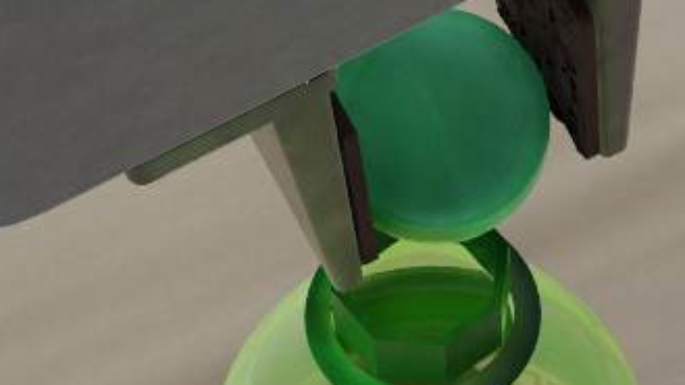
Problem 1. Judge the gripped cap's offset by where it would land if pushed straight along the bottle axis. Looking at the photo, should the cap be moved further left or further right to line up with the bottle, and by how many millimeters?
Further left, 2.7 mm
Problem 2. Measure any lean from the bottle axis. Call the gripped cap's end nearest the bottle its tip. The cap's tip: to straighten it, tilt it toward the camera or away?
Toward, by 19°.
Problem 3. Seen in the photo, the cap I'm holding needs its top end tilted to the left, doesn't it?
Yes
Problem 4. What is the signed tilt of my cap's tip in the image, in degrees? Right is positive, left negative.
-2°
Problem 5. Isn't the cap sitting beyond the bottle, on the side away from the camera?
Yes
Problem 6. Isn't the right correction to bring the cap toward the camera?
Yes
